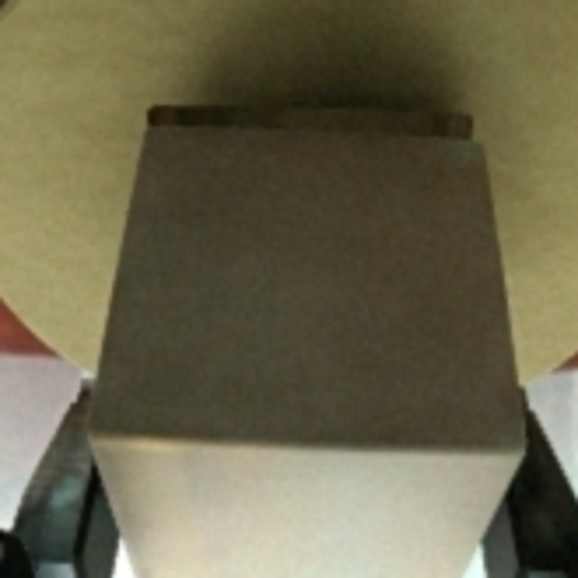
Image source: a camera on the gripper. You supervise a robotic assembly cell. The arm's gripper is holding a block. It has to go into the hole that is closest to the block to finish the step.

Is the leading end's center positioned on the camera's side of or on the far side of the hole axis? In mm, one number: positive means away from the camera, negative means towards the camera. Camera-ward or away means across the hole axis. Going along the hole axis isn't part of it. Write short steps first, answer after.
Leading end at [308, 241], hole at [307, 228]
Gap along the axis ≈ 7.0 mm
Pushed straight in, it lands at [309, 216]
Its miss has a component of 12.9 px towards the camera
Scale that way ≈ 3.83 px/mm
Offset = 12.9 / 3.83 = 3.4 mm
Final answer: -3.4
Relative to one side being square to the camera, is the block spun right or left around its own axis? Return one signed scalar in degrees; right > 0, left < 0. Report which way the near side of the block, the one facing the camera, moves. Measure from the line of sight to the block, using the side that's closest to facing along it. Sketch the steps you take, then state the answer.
Across its leading end, its midline runs from [157, 235] to [458, 248]
Square to the camera, that would run from [157, 237] to [459, 246]
So it's rolled about 1° right
Final answer: +1
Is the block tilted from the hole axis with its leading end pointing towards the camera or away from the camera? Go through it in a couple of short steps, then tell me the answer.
Leading end at [308, 241]
50 mm back along its center line: [301, 483]
If it were straight, that would be at [298, 471]
The difference has a component of 12.8 px away from the camera
At about 3.43 px/mm, that's 12.8 / 3.43 = 3.7 mm
Its back end leans asin(3.7 / 50) = 4° that way, so its leading end points towards the camera
Final answer: towards
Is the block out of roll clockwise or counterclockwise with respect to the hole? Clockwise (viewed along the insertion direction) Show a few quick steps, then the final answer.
Across its leading end, its midline runs from [157, 235] to [458, 248]
Matched to the hole, that would run from [158, 238] to [459, 245]
So it's rolled about 2° clockwise
Final answer: clockwise
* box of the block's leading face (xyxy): [144, 120, 485, 336]
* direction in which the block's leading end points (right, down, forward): [0.02, -0.80, 0.60]
